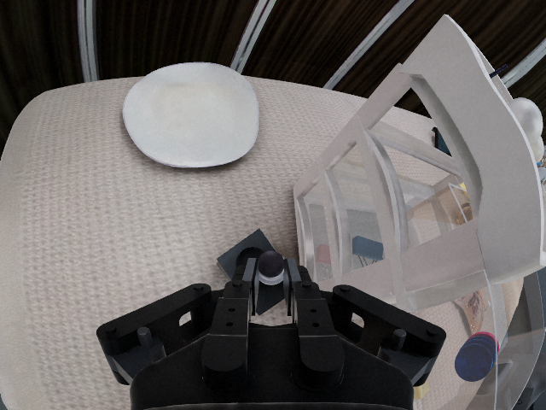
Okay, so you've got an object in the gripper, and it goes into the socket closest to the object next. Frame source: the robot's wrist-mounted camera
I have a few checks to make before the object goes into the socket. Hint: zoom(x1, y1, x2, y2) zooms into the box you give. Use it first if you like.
zoom(210, 190, 340, 320)
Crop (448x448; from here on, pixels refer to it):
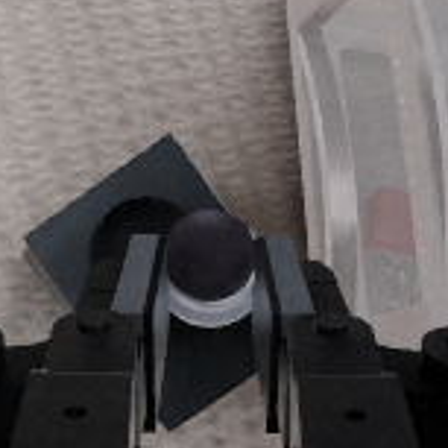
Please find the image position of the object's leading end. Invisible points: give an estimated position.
[210, 272]
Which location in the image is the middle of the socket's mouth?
[147, 256]
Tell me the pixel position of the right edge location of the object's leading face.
[266, 272]
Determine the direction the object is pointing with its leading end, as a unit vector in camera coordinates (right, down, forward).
[-0.02, 0.45, 0.89]
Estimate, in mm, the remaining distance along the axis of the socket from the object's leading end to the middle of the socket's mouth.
Unclear from nearly end-on: roughly 7 to 26 mm. A look from the side would help.
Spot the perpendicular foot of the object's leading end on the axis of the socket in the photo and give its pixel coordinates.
[143, 262]
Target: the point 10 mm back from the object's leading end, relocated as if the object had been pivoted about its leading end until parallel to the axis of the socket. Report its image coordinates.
[211, 280]
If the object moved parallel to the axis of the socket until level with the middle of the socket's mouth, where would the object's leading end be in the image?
[210, 265]
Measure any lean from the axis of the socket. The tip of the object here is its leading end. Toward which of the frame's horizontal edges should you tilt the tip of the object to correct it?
Toward the top edge
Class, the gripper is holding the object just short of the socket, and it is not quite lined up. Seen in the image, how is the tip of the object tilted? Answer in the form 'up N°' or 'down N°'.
down 20°
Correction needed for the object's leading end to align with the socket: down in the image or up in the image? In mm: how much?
up, 2.0 mm
